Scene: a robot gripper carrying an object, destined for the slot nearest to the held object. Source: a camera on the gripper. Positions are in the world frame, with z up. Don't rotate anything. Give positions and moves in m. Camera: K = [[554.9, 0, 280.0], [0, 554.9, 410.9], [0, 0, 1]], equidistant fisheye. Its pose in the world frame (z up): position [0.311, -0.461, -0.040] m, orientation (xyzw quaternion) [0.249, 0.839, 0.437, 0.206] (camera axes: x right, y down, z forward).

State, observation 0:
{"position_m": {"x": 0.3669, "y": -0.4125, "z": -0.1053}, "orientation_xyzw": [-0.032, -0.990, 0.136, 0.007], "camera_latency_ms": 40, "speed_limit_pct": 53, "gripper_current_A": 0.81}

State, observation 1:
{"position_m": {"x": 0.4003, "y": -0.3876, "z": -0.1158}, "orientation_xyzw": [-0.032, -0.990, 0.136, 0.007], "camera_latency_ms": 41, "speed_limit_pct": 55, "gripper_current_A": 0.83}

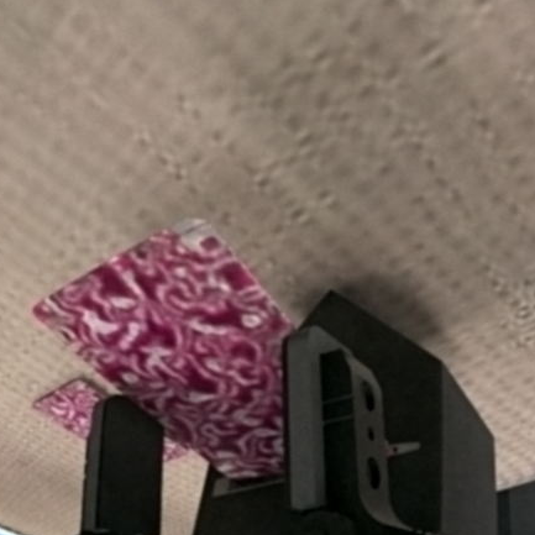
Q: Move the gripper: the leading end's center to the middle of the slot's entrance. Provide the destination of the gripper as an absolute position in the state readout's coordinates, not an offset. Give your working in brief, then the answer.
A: Now at {"x": 0.4003, "y": -0.3876, "z": -0.1158}
Move by {"x": 0.0027, "y": 0.0018, "z": -0.0025}
x: 0.4003 + 0.0027 = 0.4030
y: -0.3876 + 0.0018 = -0.3858
z: -0.1158 - 0.0025 = -0.1183
Final answer: {"x": 0.4030, "y": -0.3858, "z": -0.1183}
